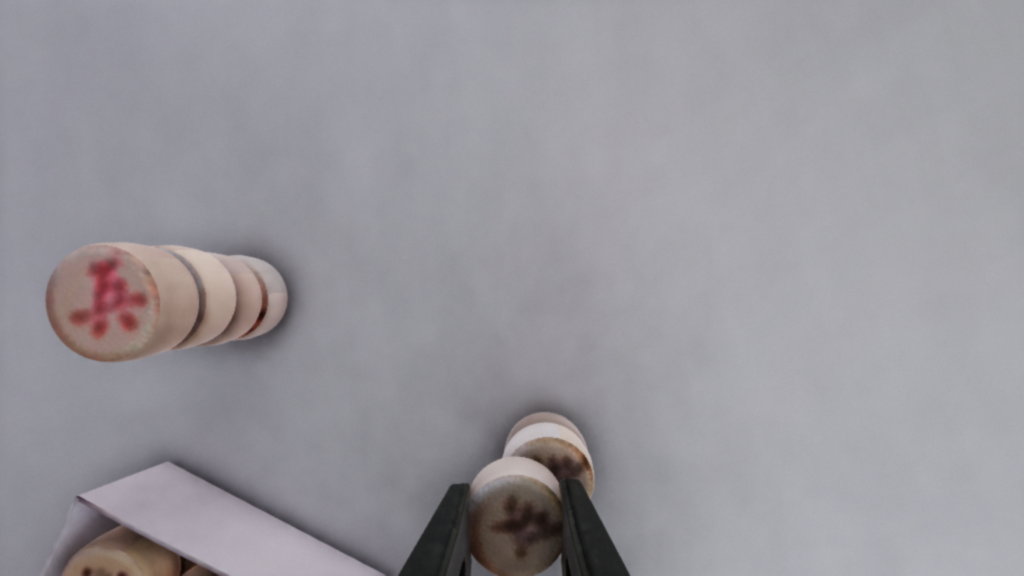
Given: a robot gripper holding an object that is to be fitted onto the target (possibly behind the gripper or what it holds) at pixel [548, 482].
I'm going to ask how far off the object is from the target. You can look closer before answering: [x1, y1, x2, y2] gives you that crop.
[380, 336, 620, 576]
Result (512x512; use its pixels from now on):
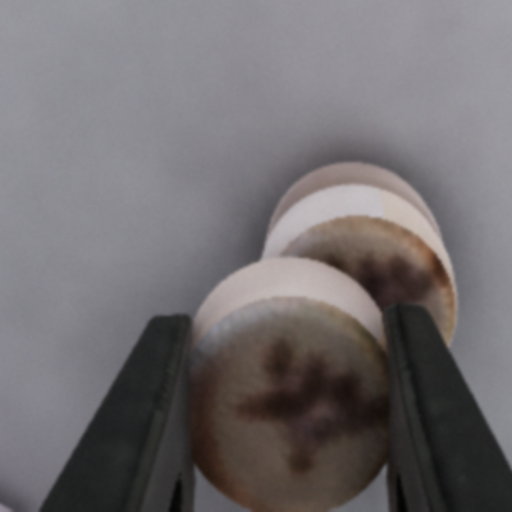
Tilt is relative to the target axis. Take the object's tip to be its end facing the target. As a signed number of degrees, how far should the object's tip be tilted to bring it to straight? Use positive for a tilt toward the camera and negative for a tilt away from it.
+3°
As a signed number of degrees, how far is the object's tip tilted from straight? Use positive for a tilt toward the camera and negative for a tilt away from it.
-3°
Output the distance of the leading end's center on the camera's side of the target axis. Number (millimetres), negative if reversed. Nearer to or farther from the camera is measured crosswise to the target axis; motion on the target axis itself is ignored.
-3.8
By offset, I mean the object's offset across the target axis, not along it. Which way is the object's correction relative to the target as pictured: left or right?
Right
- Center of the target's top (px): (358, 313)
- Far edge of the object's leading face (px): (296, 458)
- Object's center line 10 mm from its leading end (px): (289, 410)
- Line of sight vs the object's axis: 32°
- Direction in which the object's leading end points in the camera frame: [0.02, 0.01, 1.00]
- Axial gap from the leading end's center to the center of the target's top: 1.7 mm
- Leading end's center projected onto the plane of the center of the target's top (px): (289, 346)
